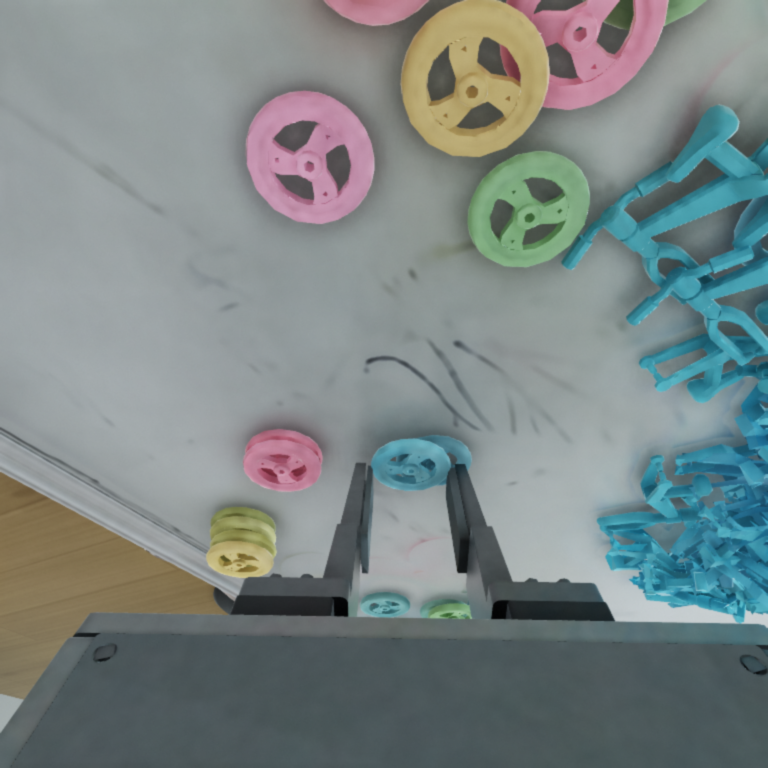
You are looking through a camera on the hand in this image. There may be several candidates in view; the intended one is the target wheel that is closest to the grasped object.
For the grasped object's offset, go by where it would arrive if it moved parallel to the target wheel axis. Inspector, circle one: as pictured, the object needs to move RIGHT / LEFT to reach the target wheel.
Right

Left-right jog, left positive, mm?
-9.0 mm

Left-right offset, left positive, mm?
9.0 mm

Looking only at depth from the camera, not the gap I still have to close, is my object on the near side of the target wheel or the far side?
It's on the near side.

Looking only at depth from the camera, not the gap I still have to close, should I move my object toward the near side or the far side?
Toward the far side.

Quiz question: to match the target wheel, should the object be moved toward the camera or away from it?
Away from it
